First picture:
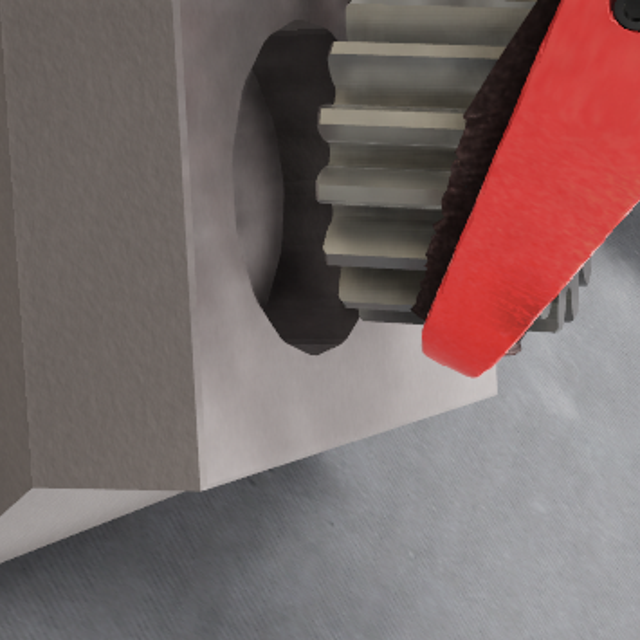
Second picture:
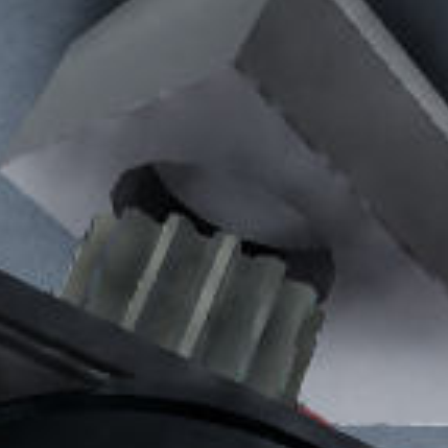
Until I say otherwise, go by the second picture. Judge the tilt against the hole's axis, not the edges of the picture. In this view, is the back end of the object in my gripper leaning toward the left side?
No
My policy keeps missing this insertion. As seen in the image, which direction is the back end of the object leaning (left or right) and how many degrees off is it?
Right, 3 degrees
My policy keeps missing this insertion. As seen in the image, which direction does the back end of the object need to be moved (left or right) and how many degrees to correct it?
Left, 3 degrees
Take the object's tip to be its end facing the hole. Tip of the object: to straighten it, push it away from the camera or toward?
Away
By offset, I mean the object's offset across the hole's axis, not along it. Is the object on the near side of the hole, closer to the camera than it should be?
Yes
